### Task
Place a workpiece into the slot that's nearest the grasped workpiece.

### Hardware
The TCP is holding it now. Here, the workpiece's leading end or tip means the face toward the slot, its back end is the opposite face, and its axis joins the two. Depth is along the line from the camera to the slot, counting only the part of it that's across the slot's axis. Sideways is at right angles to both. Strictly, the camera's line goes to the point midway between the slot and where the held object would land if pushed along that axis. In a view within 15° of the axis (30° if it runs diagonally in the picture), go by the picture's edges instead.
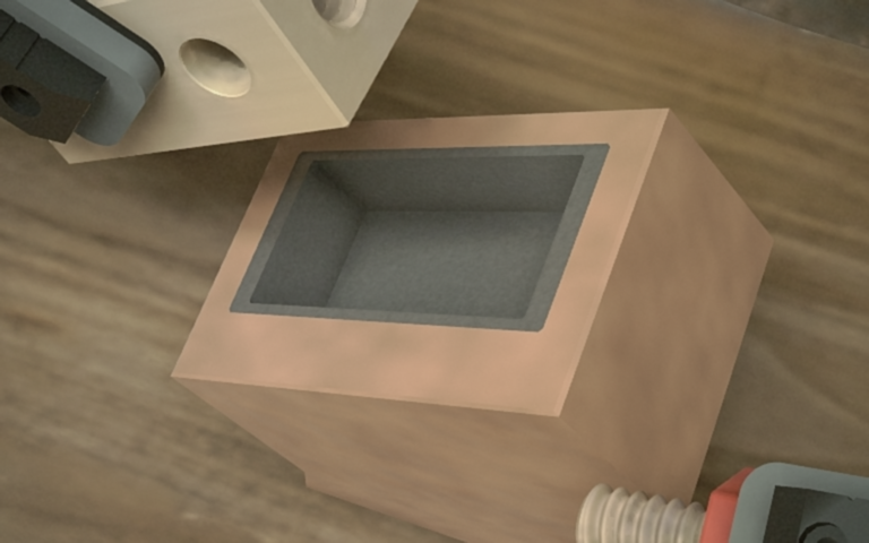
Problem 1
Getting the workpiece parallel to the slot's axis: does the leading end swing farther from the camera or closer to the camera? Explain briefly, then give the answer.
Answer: Leading end at [240, 83]
10 mm back along its center line: [205, 37]
If it were straight, that would be at [200, 45]
The difference has a component of 3.3 px farther from the camera
At about 3.31 px/mm, that's 3.3 / 3.31 = 1.0 mm
Its back end leans asin(1.0 / 10) = 6° that way, so its leading end points closer to the camera
So: Farther

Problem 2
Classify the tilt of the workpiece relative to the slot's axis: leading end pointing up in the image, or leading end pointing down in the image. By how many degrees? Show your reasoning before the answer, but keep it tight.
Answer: Leading end at [240, 83]
10 mm back along its center line: [205, 37]
If it were straight, that would be at [200, 45]
The difference has a component of 9.5 px up in the image
At about 6.37 px/mm, that's 9.5 / 6.37 = 1.5 mm
Its back end leans asin(1.5 / 10) = 9° that way, so its leading end points down in the image
So: 9° down

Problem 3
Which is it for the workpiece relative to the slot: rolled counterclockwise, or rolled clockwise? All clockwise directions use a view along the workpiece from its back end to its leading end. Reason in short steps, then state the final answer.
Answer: Across its leading end, its midline runs from [199, 149] to [279, 20]
Matched to the slot, that would run from [193, 149] to [285, 19]
So it's rolled about 5° counterclockwise
So: Counterclockwise

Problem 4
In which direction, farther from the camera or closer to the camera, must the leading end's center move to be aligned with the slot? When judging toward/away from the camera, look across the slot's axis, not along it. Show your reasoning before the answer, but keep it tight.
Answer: Leading end at [240, 83], slot at [408, 232]
Gap along the axis ≈ 39.1 mm
Pushed straight in, it lands at [379, 212]
Its miss has a component of 35.1 px farther from the camera
Scale that way ≈ 3.66 px/mm
Offset = 35.1 / 3.66 = 9.6 mm
So: Closer
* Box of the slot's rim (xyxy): [248, 154, 585, 319]
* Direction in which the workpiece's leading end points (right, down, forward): [0.49, 0.65, 0.58]
